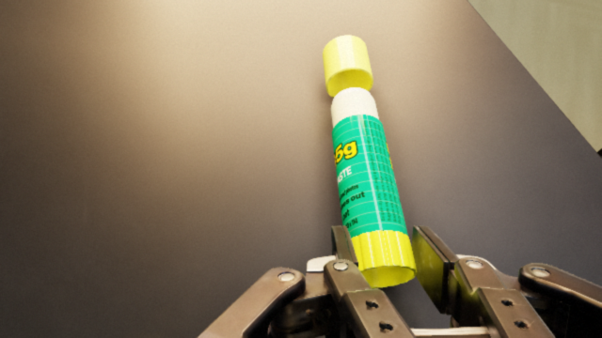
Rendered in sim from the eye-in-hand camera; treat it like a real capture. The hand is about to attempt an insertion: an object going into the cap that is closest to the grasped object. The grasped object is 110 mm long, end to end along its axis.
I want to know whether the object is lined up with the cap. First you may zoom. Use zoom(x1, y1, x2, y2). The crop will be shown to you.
zoom(250, 10, 510, 270)
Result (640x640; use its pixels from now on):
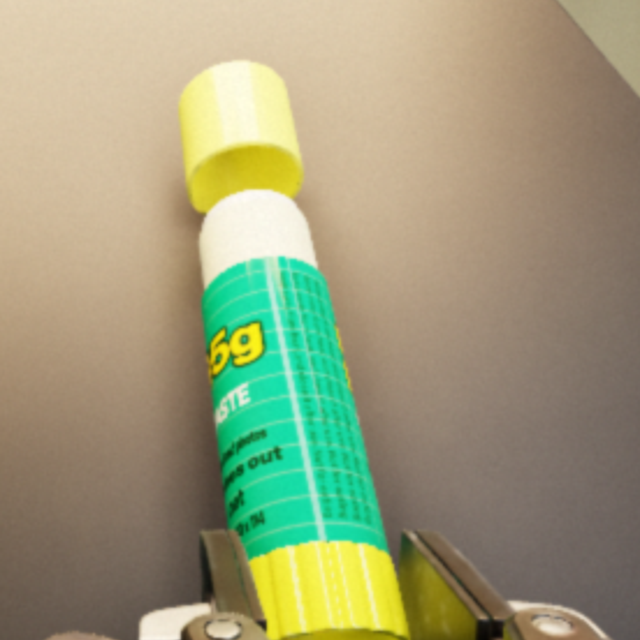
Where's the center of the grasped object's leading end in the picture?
(250, 225)
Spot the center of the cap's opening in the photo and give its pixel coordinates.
(245, 184)
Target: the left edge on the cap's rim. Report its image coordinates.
(191, 194)
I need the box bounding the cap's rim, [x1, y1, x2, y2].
[192, 146, 299, 219]
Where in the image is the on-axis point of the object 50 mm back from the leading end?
(279, 387)
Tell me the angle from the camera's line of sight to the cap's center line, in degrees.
49°
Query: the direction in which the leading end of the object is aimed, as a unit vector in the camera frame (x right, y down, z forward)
[-0.04, -0.82, 0.57]
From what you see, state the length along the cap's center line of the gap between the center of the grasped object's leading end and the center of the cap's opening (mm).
13.9 mm
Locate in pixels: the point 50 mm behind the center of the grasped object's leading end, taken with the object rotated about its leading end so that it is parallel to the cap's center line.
(278, 399)
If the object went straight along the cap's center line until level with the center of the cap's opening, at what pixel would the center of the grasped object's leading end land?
(244, 183)
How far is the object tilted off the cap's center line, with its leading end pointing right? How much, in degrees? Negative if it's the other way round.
-1
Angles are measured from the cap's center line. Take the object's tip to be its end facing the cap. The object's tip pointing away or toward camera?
away
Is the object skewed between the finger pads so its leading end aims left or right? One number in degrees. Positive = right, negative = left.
-2
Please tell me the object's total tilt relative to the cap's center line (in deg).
5°
